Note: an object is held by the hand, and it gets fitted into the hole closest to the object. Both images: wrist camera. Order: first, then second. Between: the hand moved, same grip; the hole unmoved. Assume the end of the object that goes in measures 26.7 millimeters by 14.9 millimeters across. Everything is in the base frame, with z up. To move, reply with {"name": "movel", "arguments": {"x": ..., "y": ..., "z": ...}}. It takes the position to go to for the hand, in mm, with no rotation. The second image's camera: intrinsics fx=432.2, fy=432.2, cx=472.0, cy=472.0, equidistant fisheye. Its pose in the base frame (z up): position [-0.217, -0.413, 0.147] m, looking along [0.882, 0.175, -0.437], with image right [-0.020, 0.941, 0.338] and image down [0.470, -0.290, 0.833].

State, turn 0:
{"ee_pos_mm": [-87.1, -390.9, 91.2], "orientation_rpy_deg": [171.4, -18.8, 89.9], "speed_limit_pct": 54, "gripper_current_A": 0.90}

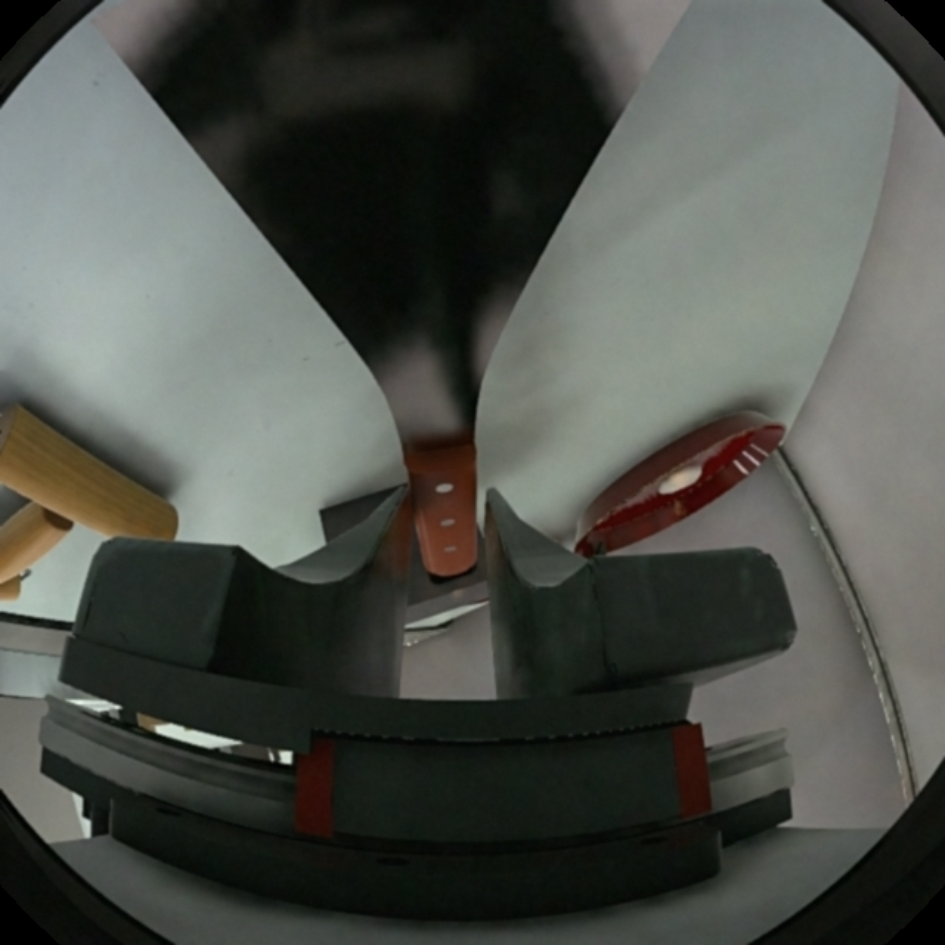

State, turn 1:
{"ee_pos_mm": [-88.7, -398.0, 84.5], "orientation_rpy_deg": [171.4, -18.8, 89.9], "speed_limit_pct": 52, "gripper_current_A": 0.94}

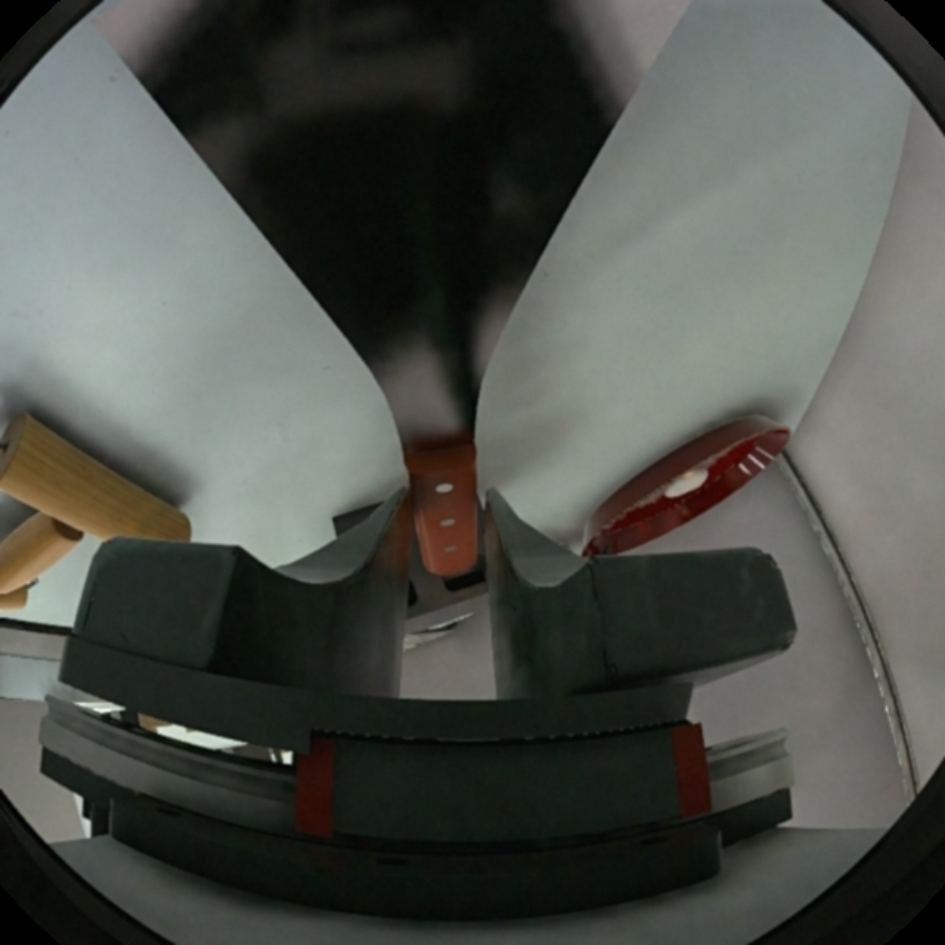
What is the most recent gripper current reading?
0.94 A
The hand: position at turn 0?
[-87.1, -390.9, 91.2]
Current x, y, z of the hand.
[-88.7, -398.0, 84.5]
